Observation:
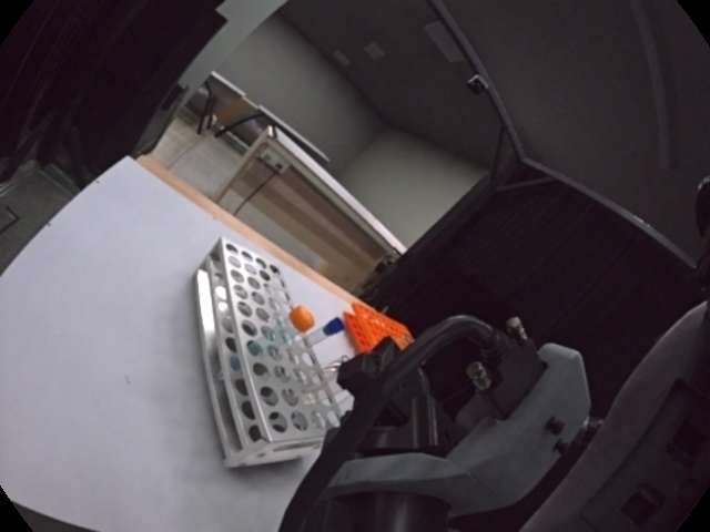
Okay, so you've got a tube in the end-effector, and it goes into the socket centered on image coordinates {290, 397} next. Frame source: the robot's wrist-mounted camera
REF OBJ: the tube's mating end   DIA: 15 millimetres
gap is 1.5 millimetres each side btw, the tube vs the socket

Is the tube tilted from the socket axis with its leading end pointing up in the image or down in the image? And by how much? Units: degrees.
up, 7°
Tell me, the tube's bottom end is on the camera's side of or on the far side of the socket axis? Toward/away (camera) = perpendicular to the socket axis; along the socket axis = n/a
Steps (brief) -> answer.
Leading end at [303, 399], socket at [290, 397]
Gap along the axis ≈ 17.1 mm
Pushed straight in, it lands at [291, 408]
Its miss has a component of 6.0 px towards the camera
Scale that way ≈ 0.75 px/mm
Offset = 6.0 / 0.75 = 8.0 mm
=> camera's side
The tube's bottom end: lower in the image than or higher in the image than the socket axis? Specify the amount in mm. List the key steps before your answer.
Leading end at [303, 399], socket at [290, 397]
Gap along the axis ≈ 17.1 mm
Pushed straight in, it lands at [291, 408]
Its miss has a component of 9.4 px down in the image
Scale that way ≈ 1.17 px/mm
Offset = 9.4 / 1.17 = 8.0 mm
=> lower, 8.0 mm
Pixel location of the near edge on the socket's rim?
[284, 400]
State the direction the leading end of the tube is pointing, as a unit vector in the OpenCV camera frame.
[-0.80, 0.55, 0.23]
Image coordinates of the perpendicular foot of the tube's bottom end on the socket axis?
[302, 388]
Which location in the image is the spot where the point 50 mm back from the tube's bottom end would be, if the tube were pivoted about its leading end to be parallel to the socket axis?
[348, 368]
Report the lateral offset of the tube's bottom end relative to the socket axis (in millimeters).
11.3 mm
